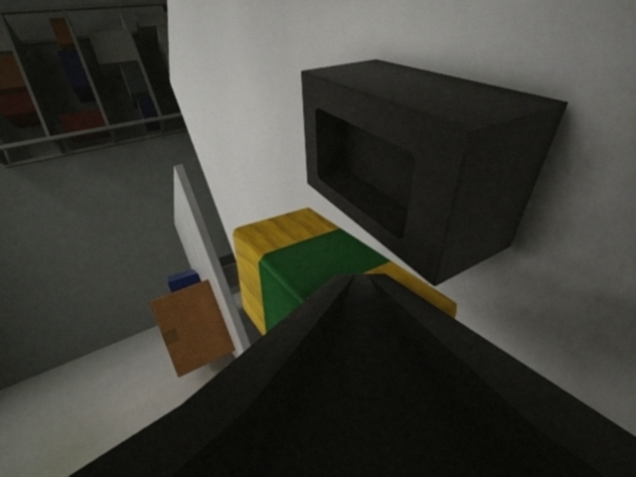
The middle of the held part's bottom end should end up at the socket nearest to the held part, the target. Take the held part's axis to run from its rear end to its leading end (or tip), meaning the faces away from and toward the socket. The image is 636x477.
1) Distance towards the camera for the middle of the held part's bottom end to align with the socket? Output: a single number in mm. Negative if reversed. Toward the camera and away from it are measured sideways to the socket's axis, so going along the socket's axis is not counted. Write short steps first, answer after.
Leading end at [365, 288], socket at [355, 168]
Gap along the axis ≈ 21.1 mm
Pushed straight in, it lands at [432, 255]
Its miss has a component of 40.8 px towards the camera
Scale that way ≈ 2.16 px/mm
Offset = 40.8 / 2.16 = 18.9 mm
So: -18.9
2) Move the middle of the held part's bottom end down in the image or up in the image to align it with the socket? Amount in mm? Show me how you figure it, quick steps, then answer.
Leading end at [365, 288], socket at [355, 168]
Gap along the axis ≈ 21.1 mm
Pushed straight in, it lands at [432, 255]
Its miss has a component of 107.7 px down in the image
Scale that way ≈ 3.59 px/mm
Offset = 107.7 / 3.59 = 30.0 mm
So: 30.0 mm up
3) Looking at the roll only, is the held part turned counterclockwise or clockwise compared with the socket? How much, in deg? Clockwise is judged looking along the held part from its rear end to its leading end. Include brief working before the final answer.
Across its leading end, its midline runs from [310, 244] to [449, 354]
Matched to the socket, that would run from [310, 238] to [446, 361]
So it's rolled about 5° counterclockwise
So: 5° counterclockwise
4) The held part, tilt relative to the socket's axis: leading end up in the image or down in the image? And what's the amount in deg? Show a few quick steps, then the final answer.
Leading end at [365, 288]
10 mm back along its center line: [330, 304]
If it were straight, that would be at [328, 305]
The difference has a component of 1.5 px up in the image
At about 4.62 px/mm, that's 1.5 / 4.62 = 0.3 mm
Its rear end leans asin(0.3 / 10) = 2° that way, so its leading end points down in the image
So: 2° down
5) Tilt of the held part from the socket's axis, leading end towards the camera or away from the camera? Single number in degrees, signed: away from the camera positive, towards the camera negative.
6
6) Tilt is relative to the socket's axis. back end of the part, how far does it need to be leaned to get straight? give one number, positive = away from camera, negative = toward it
+6°
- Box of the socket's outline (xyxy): [315, 106, 416, 242]
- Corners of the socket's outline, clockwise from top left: [315, 106], [416, 154], [402, 242], [317, 177]
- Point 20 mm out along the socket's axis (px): [297, 186]
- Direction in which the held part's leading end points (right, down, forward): [0.83, -0.28, 0.48]
